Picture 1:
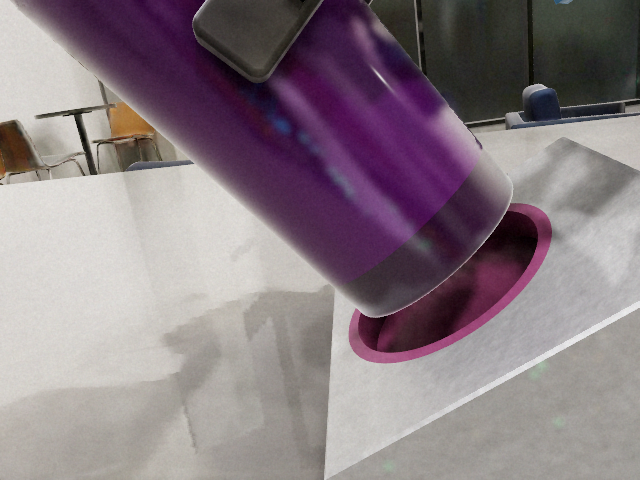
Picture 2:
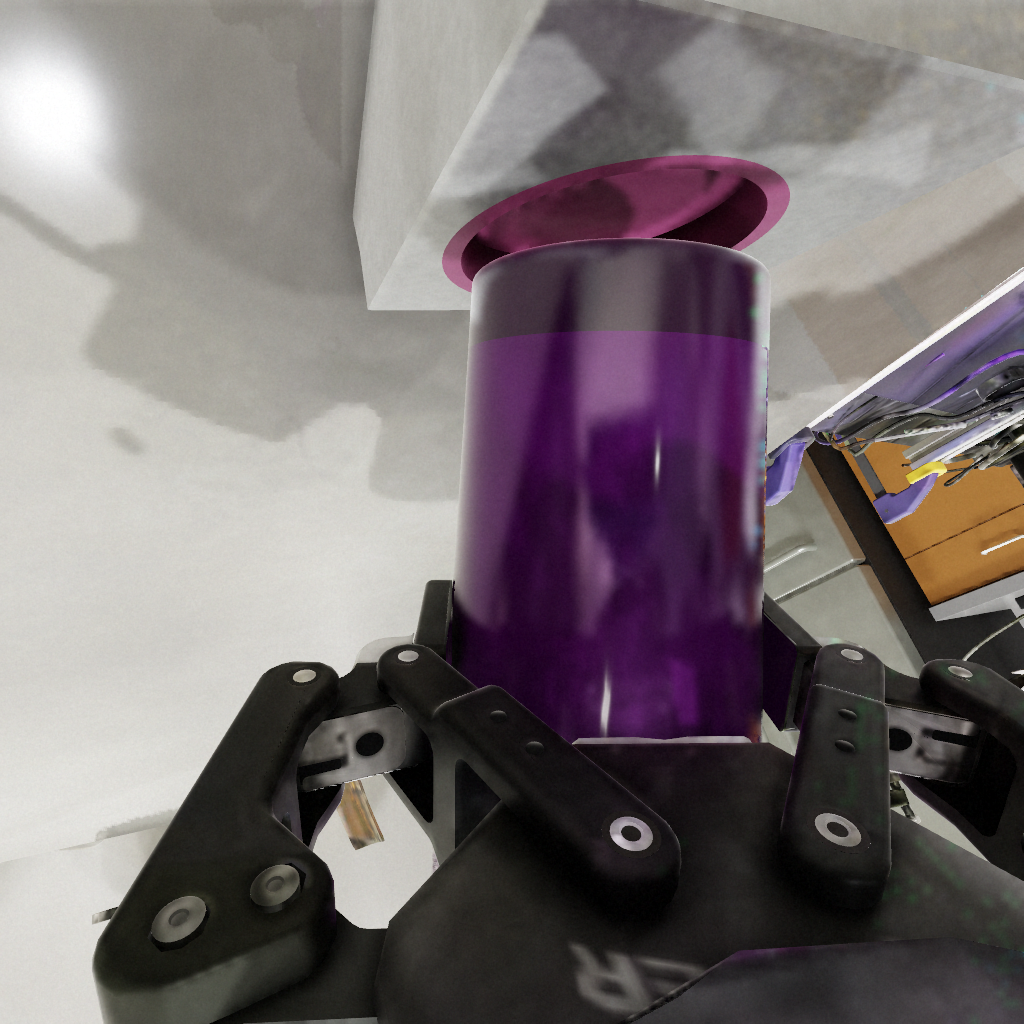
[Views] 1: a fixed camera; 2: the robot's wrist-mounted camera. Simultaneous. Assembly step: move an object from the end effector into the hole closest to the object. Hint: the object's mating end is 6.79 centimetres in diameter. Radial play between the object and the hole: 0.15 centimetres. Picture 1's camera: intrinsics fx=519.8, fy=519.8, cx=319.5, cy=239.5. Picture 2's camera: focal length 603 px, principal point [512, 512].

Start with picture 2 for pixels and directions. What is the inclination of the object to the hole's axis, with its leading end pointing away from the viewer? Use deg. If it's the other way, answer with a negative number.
-2.8
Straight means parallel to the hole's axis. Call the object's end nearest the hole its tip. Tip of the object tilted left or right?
Right
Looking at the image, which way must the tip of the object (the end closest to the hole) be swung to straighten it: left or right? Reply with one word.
left
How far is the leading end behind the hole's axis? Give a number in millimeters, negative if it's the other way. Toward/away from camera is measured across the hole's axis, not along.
-4.2
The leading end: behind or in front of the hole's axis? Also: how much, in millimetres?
in front, 4.2 mm
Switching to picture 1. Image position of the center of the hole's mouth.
[440, 276]
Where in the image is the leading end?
[434, 248]
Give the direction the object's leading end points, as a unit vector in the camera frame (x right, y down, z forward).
[0.70, 0.70, 0.12]
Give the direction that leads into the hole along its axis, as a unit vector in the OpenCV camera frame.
[0.61, 0.75, 0.26]
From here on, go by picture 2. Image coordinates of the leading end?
[616, 280]
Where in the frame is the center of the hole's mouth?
[607, 248]
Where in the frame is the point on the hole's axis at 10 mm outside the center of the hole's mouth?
[612, 290]
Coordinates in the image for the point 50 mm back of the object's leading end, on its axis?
[606, 493]
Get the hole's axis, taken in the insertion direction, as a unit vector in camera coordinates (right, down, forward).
[-0.12, -0.99, -0.05]
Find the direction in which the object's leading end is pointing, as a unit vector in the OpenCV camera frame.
[0.03, -0.99, -0.13]
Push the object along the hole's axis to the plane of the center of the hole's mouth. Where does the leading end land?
[611, 240]
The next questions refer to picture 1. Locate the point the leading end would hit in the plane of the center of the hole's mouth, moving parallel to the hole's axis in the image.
[449, 268]
